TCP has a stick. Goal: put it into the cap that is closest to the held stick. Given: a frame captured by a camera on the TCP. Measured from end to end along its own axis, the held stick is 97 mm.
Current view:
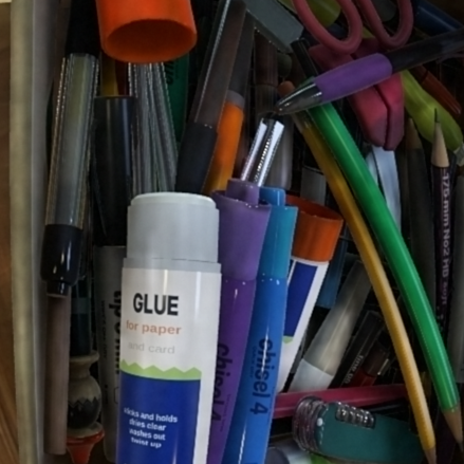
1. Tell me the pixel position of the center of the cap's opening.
[149, 42]
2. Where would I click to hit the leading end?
[173, 198]
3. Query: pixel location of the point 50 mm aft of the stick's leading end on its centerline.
[169, 378]
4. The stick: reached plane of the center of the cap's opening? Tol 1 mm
No
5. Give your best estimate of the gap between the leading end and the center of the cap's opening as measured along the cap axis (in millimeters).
52 mm
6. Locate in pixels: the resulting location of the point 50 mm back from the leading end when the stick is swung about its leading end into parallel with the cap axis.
[188, 381]
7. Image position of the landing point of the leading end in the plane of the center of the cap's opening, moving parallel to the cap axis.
[149, 42]
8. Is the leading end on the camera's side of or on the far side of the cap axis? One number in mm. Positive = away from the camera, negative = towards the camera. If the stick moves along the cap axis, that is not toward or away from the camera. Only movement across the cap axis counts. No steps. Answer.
0
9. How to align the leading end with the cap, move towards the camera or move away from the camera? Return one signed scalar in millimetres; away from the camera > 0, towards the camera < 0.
0
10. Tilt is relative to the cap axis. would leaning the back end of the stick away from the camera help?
no
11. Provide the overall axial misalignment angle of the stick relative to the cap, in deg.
9.6°
